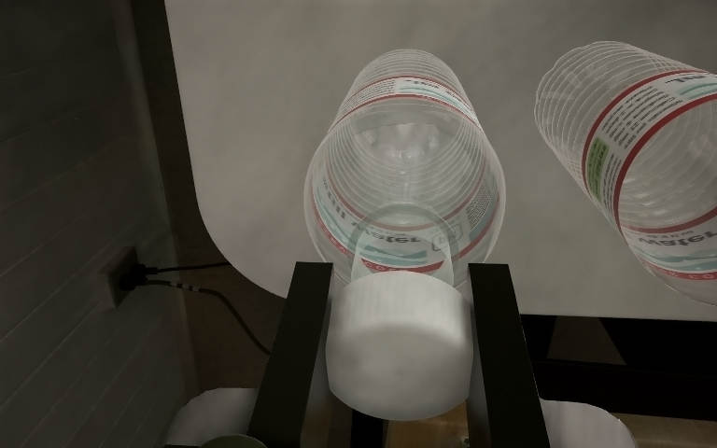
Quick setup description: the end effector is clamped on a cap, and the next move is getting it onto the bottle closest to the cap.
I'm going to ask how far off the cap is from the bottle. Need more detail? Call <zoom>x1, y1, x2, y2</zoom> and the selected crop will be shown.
<zoom>210, 60, 590, 440</zoom>
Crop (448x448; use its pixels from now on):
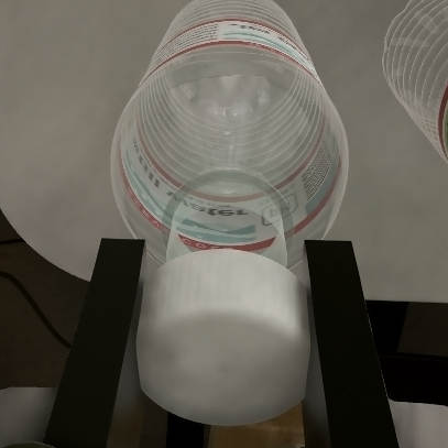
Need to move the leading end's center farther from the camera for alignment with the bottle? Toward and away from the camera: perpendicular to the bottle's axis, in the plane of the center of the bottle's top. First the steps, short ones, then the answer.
Leading end at (223, 315), bottle at (226, 233)
Gap along the axis ≈ 36.5 mm
Pushed straight on, it lands at (227, 211)
Its miss has a component of 21.7 px closer to the camera
Scale that way ≈ 4.18 px/mm
Offset = 21.7 / 4.18 = 5.2 mm
So: Yes
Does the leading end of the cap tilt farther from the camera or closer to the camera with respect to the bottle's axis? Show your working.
If it were straight, the cap would be seen about 36° from end-on
It's seen about 47° from end-on
Its tail end leans 47 - 36 = 11° farther from the camera, so its leading end points closer to the camera
So: Closer
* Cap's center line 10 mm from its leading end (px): (222, 366)
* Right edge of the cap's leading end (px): (312, 319)
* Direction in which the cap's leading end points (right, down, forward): [0.08, -0.58, 0.81]
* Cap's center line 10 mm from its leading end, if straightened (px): (222, 357)
